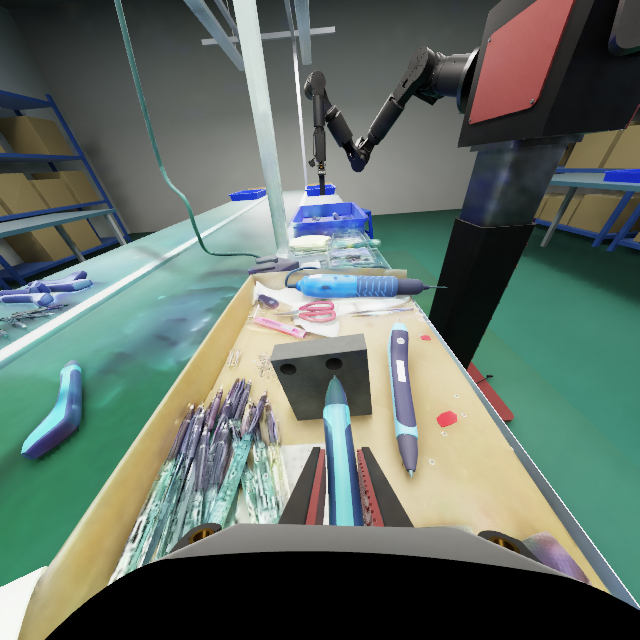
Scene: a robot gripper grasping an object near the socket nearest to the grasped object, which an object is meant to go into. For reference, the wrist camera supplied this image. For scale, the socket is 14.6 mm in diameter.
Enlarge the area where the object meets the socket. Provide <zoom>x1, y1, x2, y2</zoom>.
<zoom>280, 330, 380, 430</zoom>
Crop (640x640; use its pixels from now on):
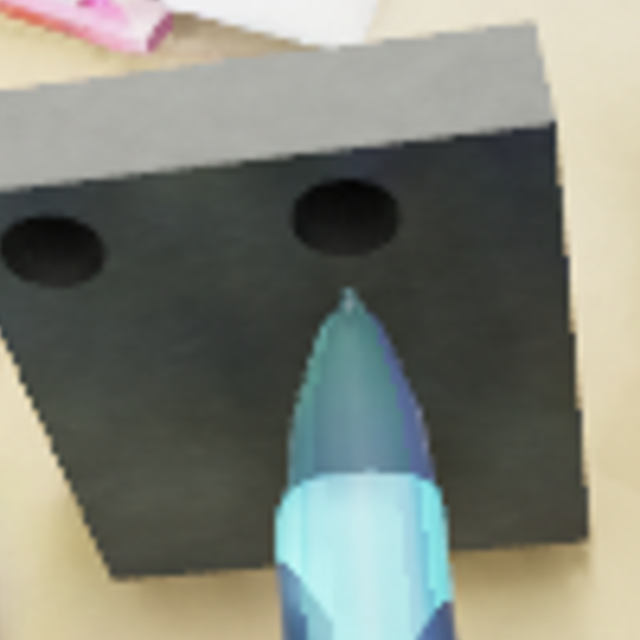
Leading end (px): (349, 290)
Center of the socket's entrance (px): (345, 218)
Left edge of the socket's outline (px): (290, 220)
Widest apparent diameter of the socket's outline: 111 px
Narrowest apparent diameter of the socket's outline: 77 px
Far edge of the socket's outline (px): (347, 256)
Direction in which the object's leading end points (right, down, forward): [0.02, -0.64, 0.77]
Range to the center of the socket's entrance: 18.7 cm
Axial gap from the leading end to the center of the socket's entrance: 3.8 mm
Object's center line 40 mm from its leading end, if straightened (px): (361, 576)
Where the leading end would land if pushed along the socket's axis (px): (348, 269)
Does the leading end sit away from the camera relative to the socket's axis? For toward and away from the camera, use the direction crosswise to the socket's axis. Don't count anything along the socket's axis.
Yes
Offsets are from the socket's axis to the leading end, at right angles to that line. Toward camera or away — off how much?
9.9 mm away from the camera.
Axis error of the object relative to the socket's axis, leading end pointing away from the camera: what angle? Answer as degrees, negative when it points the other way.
-4.1
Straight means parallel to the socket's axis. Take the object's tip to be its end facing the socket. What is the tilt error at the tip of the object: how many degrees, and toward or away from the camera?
4.1° toward the camera
